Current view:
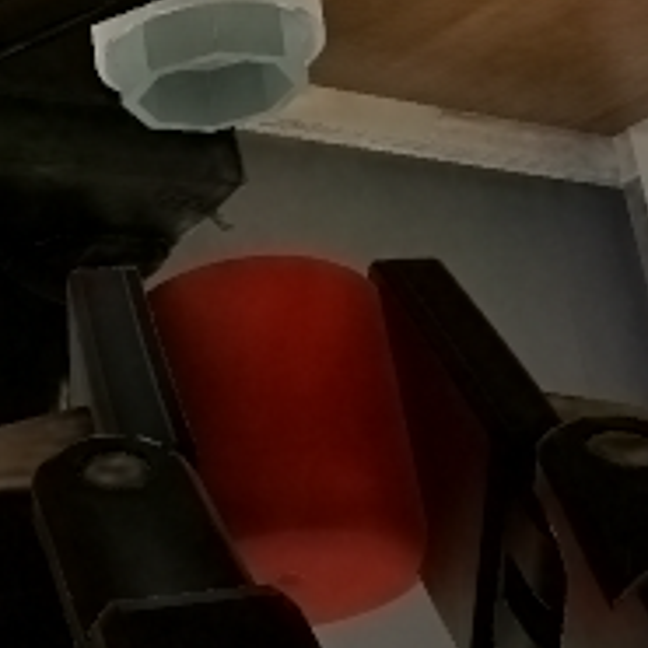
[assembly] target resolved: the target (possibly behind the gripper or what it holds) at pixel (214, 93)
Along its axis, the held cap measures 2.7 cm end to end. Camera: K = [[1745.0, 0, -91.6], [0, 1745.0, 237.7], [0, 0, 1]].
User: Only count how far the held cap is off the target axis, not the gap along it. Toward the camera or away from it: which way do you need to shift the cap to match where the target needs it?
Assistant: Toward

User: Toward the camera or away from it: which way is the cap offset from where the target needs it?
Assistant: Away

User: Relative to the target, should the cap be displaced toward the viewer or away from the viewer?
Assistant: Toward the viewer

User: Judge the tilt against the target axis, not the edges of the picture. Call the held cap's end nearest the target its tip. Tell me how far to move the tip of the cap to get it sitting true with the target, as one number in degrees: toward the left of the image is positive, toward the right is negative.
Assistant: -2°

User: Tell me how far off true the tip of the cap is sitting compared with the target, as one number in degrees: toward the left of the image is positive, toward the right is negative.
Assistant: 2°

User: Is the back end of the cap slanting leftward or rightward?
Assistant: It slants rightward.

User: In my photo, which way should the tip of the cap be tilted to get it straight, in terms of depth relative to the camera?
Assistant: Toward the camera

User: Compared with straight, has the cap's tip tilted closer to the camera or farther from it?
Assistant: Farther from the camera.

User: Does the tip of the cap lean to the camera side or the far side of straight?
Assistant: It leans to the far side, by 14°.
